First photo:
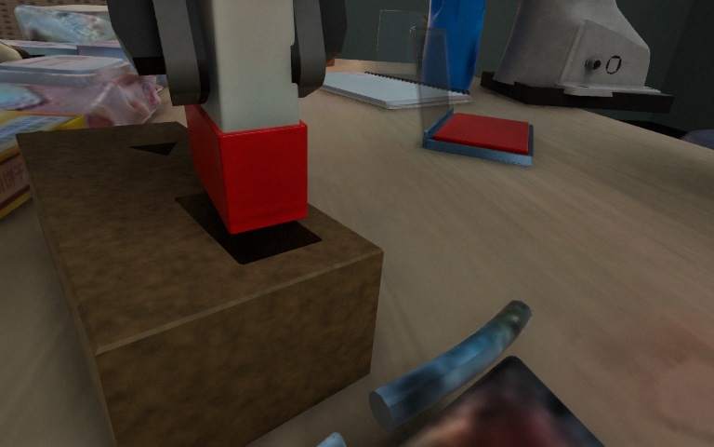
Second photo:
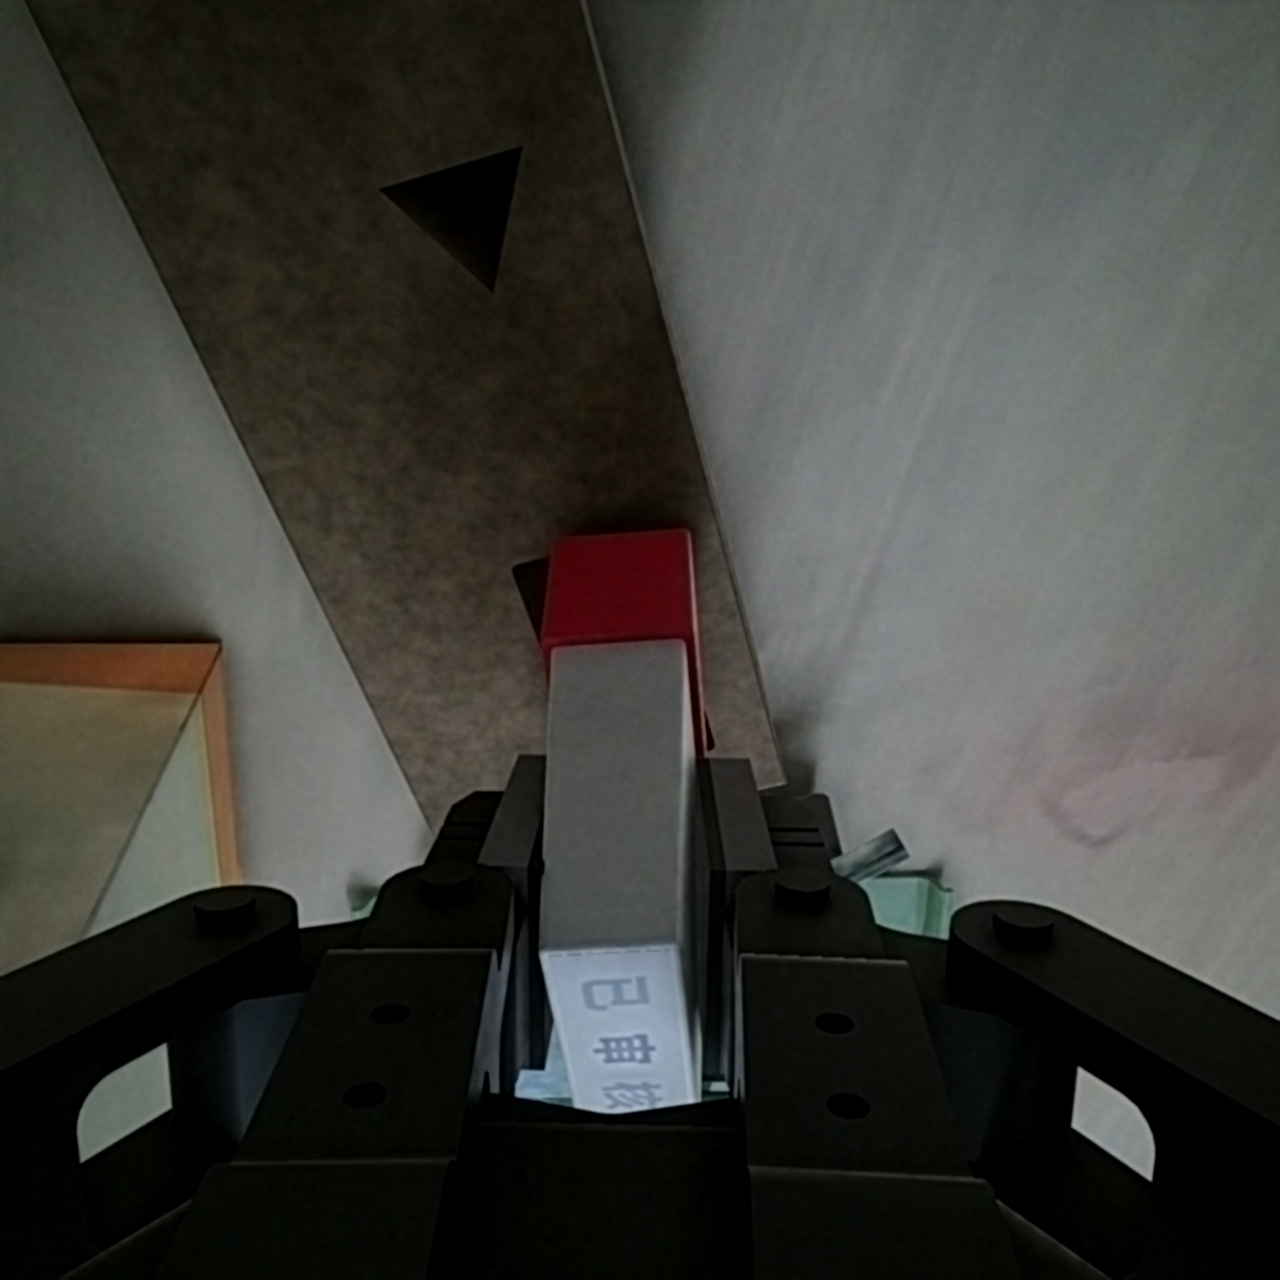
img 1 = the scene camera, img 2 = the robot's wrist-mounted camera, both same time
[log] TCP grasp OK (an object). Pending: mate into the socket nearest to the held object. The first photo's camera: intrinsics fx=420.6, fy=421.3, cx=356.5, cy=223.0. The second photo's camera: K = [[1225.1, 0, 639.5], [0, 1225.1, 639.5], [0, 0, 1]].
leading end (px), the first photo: (246, 190)
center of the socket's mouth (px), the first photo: (243, 217)
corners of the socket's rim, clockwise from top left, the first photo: (173, 198), (244, 185), (324, 240), (240, 265)
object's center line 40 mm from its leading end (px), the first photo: (230, 14)
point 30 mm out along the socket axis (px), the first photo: (237, 90)
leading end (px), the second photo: (633, 644)
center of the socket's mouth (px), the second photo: (618, 662)
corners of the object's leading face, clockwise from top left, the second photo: (551, 536), (689, 526), (706, 739), (585, 746)
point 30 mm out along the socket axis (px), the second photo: (626, 796)
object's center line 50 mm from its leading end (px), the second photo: (628, 931)
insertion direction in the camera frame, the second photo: [-0.05, -0.54, 0.84]
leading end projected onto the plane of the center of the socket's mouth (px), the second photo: (632, 626)
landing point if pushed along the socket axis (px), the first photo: (246, 207)
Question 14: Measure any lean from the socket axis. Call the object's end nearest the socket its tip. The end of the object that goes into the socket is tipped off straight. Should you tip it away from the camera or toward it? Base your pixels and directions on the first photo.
toward
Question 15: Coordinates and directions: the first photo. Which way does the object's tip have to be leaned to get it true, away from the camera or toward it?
Toward
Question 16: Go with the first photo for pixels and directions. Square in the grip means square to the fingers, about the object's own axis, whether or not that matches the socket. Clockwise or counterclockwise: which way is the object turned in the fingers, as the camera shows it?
counterclockwise
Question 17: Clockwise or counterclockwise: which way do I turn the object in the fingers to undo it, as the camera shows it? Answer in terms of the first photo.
clockwise
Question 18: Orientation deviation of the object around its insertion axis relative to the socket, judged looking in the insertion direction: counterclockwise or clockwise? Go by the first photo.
clockwise
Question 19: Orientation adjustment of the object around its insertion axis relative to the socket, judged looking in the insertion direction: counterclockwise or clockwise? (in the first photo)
counterclockwise
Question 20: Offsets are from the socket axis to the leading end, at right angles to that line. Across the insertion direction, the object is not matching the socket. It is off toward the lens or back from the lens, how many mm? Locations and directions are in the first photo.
Back from the lens, 6 mm.
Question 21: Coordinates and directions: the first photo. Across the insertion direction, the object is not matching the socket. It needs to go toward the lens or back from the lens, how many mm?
Toward the lens, 6 mm.
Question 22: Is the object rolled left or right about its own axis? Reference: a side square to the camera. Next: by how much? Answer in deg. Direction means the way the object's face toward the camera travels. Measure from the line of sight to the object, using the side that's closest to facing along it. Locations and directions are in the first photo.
right, 14 degrees
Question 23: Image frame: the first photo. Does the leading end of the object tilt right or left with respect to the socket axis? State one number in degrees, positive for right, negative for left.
2
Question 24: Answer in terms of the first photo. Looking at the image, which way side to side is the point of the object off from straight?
Right
